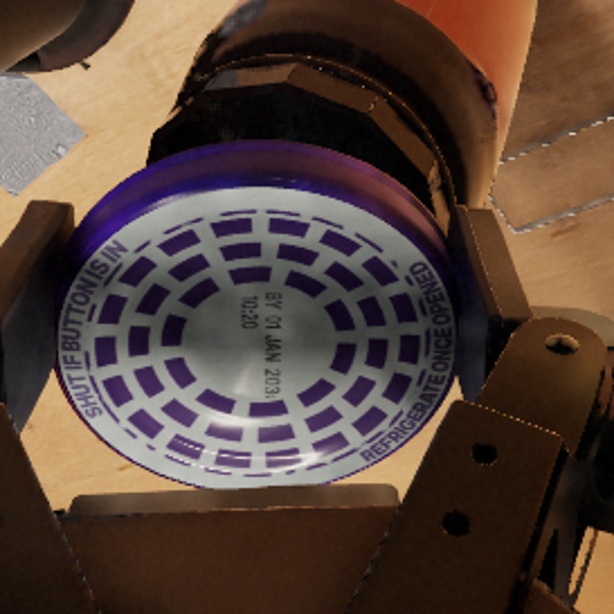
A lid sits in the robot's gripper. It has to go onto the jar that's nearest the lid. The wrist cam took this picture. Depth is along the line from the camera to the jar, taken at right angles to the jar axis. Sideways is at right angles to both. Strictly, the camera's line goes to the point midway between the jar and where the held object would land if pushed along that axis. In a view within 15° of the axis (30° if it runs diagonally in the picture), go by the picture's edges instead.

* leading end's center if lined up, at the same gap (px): (240, 306)
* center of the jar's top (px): (286, 224)
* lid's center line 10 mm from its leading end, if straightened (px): (239, 351)
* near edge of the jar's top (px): (351, 103)
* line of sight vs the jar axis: 40 degrees
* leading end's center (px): (261, 310)
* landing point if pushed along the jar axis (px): (304, 228)
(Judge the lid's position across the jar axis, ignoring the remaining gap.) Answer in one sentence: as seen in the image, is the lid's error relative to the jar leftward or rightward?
Its error is rightward.
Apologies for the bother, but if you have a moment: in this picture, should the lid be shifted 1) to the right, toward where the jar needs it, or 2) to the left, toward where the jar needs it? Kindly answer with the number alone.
2
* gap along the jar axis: 24 mm
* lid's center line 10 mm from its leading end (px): (259, 354)
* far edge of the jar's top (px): (230, 329)
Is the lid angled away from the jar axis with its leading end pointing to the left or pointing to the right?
left
